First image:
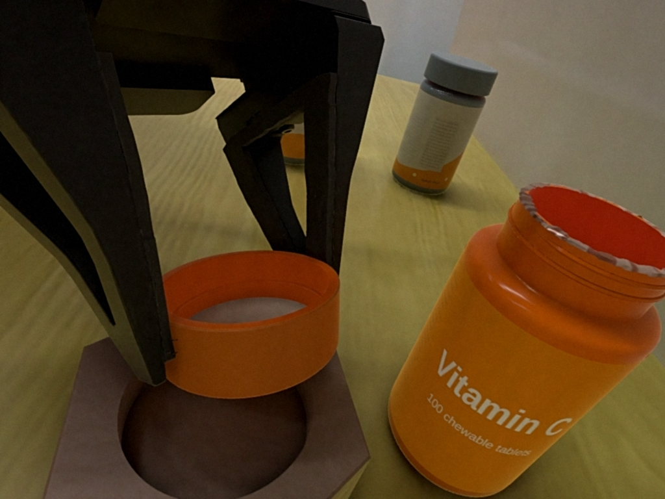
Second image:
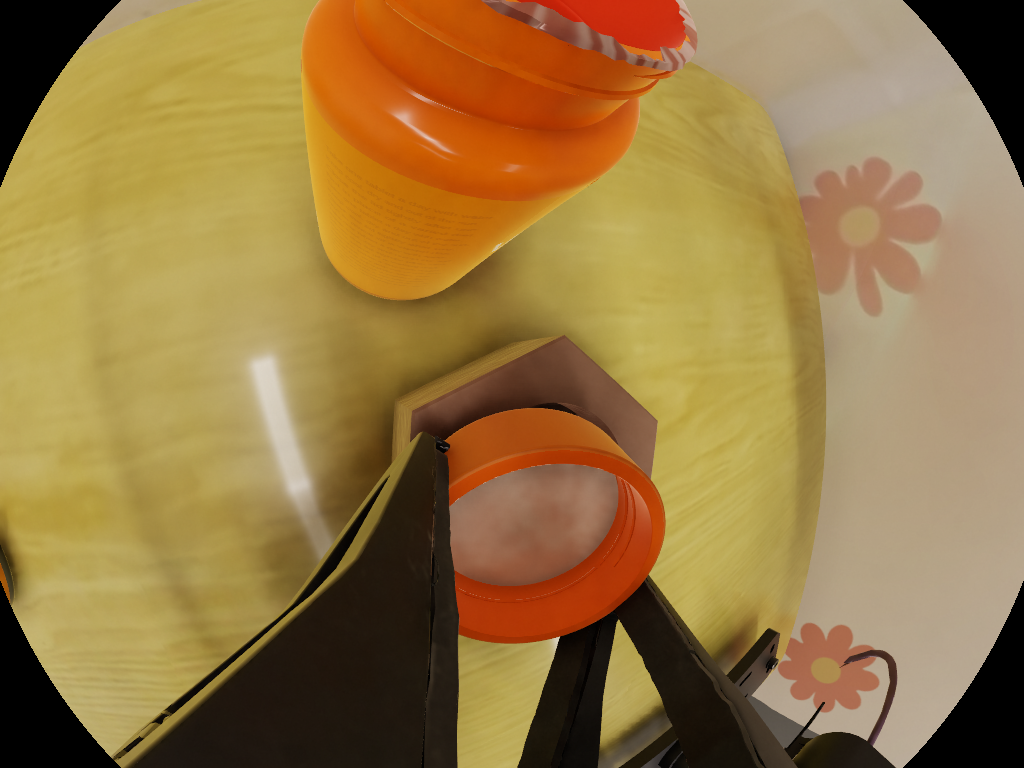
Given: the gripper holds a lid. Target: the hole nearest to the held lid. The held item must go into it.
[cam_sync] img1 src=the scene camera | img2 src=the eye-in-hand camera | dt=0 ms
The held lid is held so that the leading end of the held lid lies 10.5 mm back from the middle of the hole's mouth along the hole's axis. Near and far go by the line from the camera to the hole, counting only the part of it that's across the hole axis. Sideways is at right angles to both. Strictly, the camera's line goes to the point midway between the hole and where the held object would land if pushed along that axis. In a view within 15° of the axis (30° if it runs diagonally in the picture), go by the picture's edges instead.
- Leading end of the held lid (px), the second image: [523, 510]
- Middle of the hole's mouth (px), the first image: [222, 399]

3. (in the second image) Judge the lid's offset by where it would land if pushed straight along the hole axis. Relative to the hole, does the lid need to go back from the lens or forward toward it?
Back from the lens, 12 mm.
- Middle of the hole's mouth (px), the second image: [550, 498]
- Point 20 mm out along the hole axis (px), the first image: [227, 352]

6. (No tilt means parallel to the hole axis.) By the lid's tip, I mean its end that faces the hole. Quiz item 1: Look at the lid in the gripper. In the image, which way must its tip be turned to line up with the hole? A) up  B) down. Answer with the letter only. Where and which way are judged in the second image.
B
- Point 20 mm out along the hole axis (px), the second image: [596, 524]
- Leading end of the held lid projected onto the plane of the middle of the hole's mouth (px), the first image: [248, 363]
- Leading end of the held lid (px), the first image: [251, 340]
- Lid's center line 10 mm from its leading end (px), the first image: [249, 309]

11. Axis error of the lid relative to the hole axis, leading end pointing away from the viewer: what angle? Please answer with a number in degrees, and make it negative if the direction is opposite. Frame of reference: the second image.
2

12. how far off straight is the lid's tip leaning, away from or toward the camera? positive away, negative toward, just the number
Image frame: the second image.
+2°
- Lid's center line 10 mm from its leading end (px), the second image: [532, 539]
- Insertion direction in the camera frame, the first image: [-0.22, 0.79, 0.58]
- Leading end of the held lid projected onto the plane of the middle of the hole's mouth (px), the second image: [504, 496]
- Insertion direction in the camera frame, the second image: [-0.41, -0.03, 0.91]

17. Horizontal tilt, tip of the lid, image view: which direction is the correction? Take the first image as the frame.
Left

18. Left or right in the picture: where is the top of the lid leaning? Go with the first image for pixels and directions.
Left
